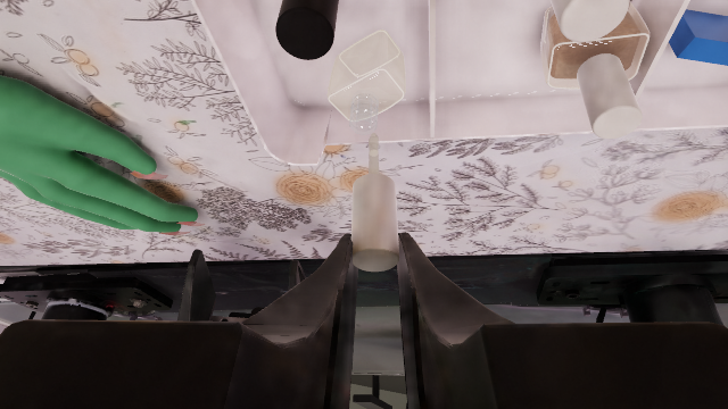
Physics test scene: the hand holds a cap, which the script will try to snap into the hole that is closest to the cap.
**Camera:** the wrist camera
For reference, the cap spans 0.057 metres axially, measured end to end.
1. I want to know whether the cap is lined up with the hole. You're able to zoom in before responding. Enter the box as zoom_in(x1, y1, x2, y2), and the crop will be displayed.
zoom_in(320, 80, 440, 200)
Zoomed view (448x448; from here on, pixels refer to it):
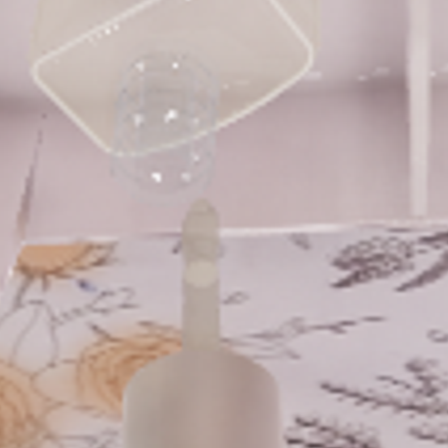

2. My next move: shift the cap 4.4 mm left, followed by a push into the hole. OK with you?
Not yet. Swing the cap's rear end 3° left and 4° to the far side, pivoting on its leading end. Then make that move, and guide it straight in.
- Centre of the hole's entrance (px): (161,174)
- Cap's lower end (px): (199,205)
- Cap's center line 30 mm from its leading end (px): (202,424)
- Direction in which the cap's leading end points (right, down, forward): [0.00, -0.80, 0.60]
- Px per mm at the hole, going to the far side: 6.4
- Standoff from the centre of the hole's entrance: 4.6 mm
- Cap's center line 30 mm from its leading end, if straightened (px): (184,436)
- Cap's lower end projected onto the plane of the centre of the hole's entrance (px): (202,174)
